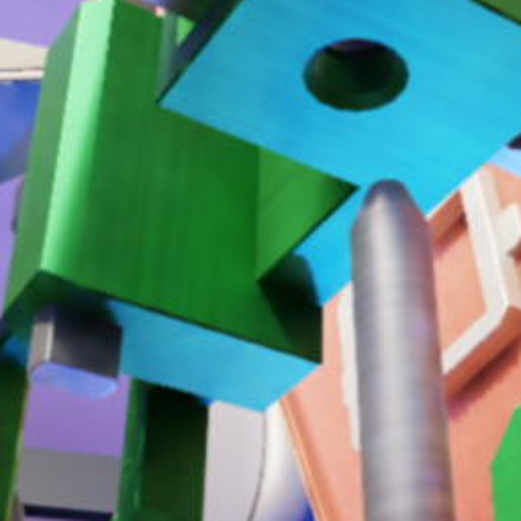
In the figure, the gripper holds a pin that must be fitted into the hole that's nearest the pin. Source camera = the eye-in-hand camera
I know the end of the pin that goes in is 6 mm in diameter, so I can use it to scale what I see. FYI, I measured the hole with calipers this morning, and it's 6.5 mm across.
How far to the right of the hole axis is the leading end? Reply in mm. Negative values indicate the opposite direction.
+2.1

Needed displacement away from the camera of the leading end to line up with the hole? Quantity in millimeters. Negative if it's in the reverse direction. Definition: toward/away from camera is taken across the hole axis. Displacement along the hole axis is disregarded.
+0.6

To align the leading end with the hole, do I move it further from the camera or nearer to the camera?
further

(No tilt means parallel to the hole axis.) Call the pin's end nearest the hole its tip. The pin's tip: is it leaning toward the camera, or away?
toward

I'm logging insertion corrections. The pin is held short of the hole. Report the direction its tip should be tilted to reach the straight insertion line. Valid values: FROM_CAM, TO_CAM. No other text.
FROM_CAM

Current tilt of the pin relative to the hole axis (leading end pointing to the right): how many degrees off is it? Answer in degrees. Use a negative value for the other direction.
-1

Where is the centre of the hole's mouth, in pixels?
(355, 74)

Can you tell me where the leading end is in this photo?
(386, 186)

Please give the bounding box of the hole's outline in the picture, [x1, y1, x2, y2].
[313, 43, 397, 102]

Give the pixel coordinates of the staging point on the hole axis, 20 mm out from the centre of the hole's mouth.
(362, 276)

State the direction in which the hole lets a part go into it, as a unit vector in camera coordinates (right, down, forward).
[-0.07, -0.80, 0.59]

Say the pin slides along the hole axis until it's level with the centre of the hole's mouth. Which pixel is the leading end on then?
(381, 68)

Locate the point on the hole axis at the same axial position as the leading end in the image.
(359, 192)

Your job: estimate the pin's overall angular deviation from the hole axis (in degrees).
5 deg
